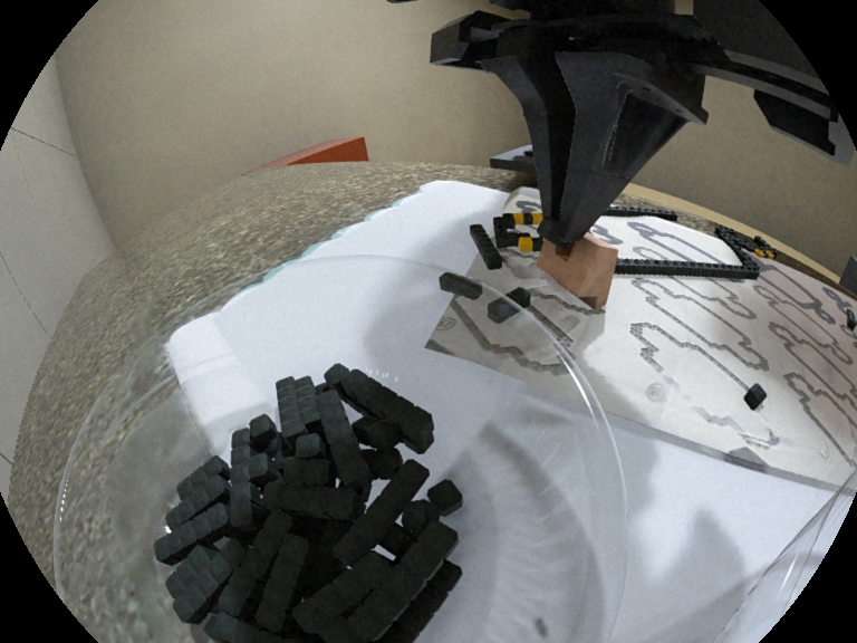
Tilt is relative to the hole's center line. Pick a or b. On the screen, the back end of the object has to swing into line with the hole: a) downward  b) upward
a

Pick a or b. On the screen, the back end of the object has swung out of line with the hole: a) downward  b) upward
b

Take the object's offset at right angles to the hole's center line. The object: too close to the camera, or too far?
Too close

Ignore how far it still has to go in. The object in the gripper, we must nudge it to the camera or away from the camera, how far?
Away from the camera, 1.6 mm.

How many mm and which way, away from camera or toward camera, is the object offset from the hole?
1.6 mm toward the camera.

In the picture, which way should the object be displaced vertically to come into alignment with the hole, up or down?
Down

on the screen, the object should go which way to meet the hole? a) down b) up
a

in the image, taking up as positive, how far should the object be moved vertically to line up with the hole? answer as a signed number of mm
-3.8 mm
